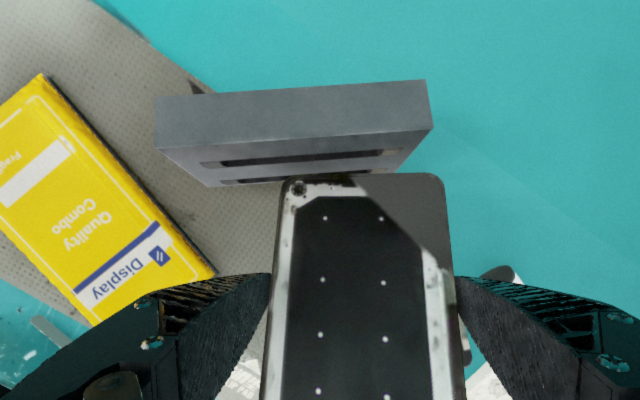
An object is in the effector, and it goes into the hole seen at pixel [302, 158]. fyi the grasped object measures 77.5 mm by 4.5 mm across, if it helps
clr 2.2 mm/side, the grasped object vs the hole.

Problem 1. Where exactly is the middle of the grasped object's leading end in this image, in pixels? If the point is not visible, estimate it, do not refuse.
(359, 175)
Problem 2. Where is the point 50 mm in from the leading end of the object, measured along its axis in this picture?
(358, 279)
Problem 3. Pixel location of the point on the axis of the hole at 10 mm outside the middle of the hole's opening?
(304, 177)
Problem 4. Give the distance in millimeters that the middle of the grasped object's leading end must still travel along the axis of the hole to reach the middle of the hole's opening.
12.1 mm
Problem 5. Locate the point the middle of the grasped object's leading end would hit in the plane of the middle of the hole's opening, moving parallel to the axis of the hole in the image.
(356, 151)
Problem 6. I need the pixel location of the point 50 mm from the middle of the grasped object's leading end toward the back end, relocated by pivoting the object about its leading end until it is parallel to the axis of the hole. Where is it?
(371, 280)
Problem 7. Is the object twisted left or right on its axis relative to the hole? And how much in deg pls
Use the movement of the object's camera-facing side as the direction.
left, 8.9°
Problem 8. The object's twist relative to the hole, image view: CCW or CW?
CCW
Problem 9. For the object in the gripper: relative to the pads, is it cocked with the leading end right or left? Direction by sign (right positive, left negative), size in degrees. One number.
1.1
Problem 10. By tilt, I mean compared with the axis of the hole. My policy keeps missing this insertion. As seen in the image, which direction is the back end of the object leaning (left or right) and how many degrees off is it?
Left, 6.9 degrees
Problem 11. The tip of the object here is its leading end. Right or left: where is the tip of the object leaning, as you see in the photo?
right
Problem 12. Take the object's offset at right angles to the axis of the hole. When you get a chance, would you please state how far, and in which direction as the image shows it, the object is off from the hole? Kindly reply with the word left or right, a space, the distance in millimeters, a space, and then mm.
right 27.4 mm
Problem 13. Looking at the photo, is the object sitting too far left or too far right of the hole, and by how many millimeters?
Too far right, 27.4 mm
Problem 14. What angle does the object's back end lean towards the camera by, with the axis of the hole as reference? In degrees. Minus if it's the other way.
9.5
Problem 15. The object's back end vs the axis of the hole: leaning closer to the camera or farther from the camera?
closer
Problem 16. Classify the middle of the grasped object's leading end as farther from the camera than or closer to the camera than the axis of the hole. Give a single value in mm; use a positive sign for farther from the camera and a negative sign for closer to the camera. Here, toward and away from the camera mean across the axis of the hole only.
-1.8
